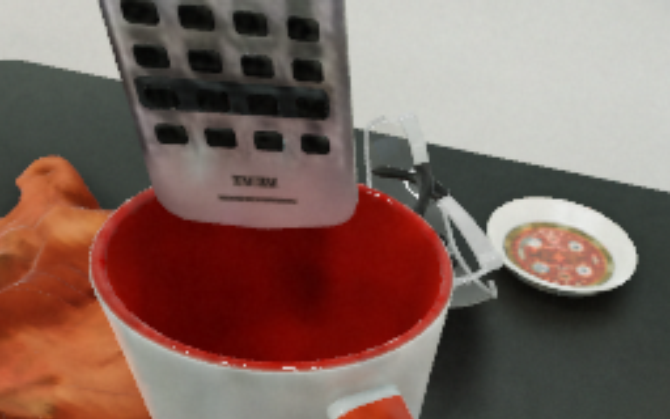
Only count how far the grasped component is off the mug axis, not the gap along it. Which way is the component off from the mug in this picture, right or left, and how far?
Left, 3.9 mm

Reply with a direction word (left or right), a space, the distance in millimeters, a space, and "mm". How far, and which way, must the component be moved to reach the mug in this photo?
right 3.9 mm

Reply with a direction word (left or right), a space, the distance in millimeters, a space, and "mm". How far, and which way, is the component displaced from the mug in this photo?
left 3.9 mm

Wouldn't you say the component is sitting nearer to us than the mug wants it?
No

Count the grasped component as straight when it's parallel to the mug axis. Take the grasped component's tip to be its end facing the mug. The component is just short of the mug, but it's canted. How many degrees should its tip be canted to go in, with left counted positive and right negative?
+4°

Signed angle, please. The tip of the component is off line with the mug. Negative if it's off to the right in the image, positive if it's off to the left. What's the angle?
-4°

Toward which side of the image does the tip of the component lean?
Right
